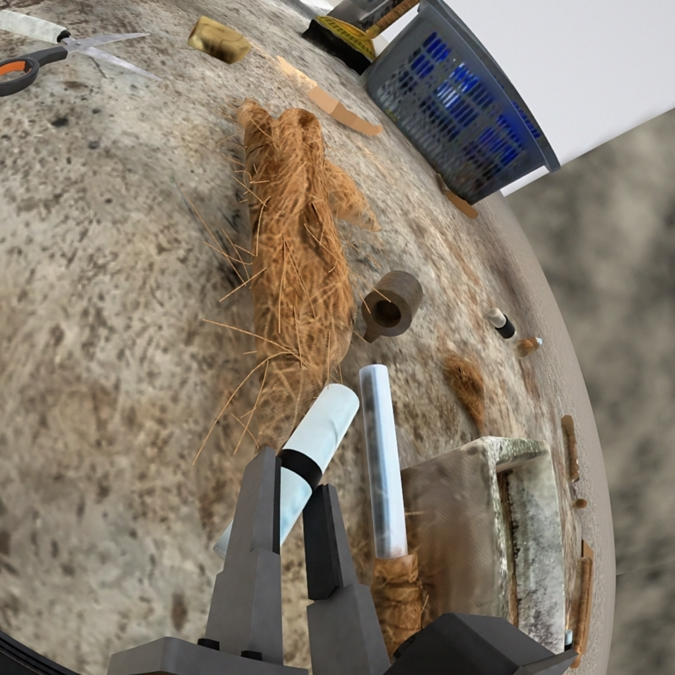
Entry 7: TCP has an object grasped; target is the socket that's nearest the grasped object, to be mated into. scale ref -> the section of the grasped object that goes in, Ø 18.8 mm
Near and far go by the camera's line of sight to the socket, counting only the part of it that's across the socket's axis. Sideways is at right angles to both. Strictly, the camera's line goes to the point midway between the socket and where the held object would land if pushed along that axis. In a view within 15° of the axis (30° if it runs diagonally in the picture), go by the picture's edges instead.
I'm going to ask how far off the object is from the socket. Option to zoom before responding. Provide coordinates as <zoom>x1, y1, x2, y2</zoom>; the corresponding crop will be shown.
<zoom>190, 230, 530, 570</zoom>
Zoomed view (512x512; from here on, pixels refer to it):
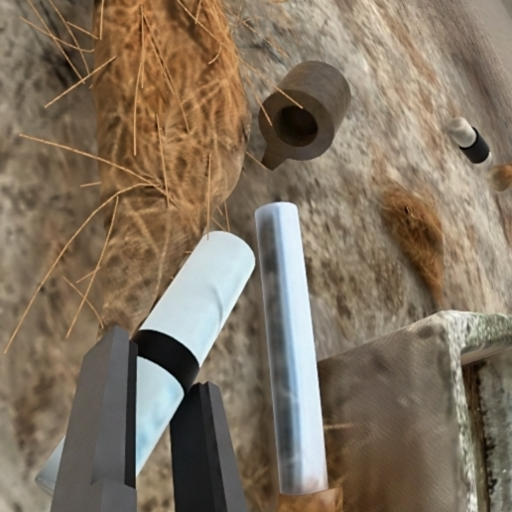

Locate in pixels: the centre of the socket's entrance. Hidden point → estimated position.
(295, 126)

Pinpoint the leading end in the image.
(227, 254)

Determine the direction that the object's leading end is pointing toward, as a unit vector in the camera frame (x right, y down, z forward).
[0.39, -0.51, 0.77]

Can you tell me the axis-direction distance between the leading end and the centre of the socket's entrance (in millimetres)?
86.5

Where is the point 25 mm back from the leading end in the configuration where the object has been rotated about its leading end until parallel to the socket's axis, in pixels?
(191, 309)

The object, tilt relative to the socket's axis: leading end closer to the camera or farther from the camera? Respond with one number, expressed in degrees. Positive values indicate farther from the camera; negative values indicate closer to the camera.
1

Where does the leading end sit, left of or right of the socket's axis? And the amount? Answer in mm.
4.5 mm right

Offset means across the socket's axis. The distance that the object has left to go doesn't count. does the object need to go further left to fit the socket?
yes

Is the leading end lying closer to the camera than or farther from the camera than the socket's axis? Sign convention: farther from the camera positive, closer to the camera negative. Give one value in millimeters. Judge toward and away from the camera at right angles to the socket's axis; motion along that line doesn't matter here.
-2.3

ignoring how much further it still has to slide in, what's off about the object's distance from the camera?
it's too close

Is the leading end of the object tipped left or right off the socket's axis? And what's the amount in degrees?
1° left
